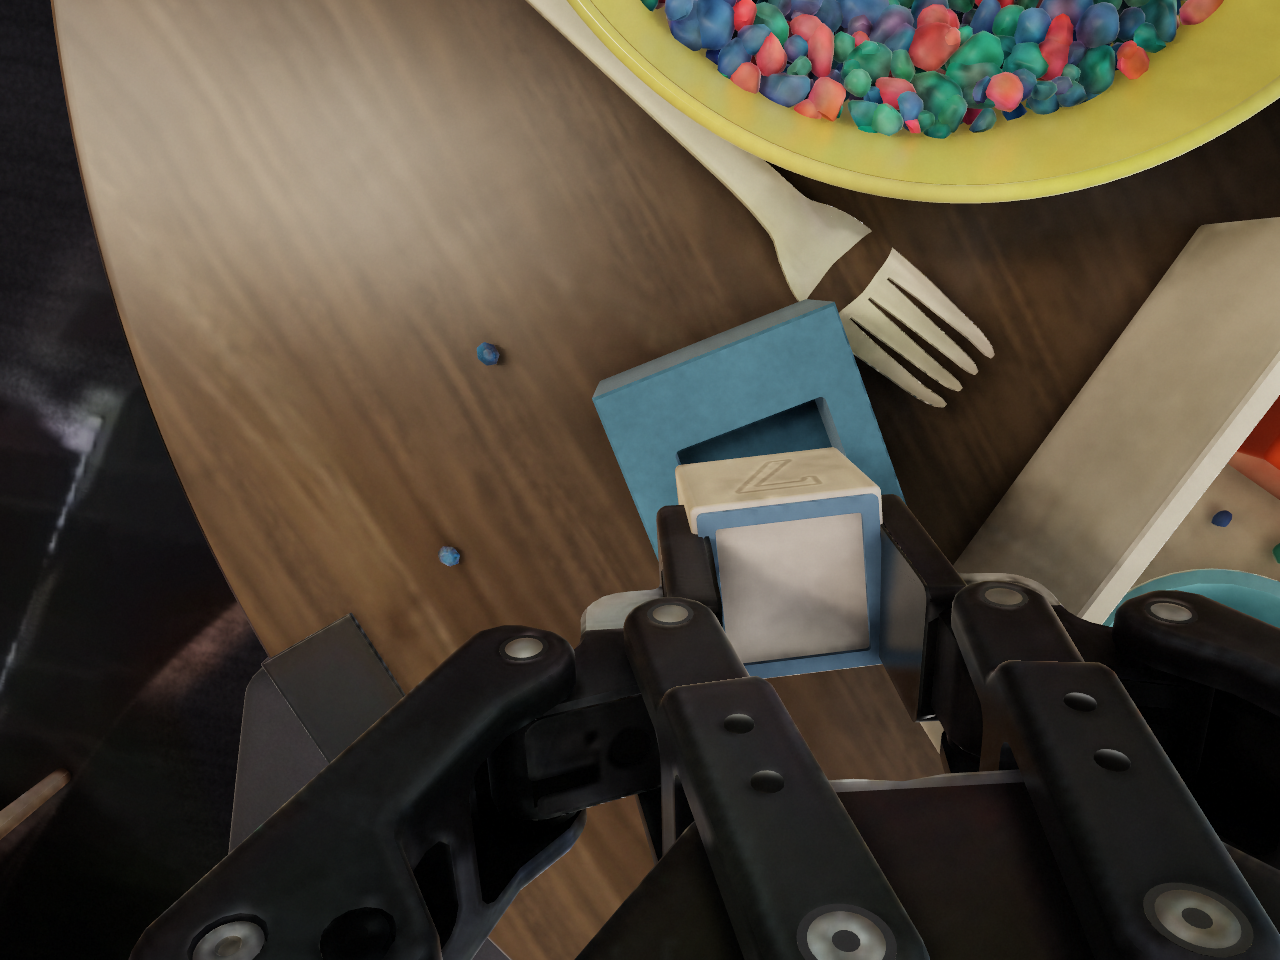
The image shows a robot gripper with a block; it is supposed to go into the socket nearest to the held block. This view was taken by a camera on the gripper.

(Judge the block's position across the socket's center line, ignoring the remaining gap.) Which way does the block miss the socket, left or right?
left
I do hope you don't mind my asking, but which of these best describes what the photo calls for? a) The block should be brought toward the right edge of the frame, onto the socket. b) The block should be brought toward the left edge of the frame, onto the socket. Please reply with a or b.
a
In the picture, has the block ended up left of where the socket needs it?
Yes
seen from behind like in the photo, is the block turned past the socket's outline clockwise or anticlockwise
clockwise
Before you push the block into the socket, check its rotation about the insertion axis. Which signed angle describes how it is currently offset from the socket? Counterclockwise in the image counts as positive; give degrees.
-15°
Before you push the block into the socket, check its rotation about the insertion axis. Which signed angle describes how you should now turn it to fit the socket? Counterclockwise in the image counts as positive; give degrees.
+15°
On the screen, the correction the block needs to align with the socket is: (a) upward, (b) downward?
(a) upward
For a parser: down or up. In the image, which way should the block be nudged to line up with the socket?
up
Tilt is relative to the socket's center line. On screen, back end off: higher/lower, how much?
Lower, 3°
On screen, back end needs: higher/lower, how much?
Higher, 3°
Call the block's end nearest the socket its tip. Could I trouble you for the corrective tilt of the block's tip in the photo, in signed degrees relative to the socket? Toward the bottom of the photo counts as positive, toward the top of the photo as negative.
+3°
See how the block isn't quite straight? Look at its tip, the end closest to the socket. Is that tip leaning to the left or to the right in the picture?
Left
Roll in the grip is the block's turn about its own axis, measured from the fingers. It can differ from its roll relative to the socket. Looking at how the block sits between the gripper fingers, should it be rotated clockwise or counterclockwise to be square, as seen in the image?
Clockwise
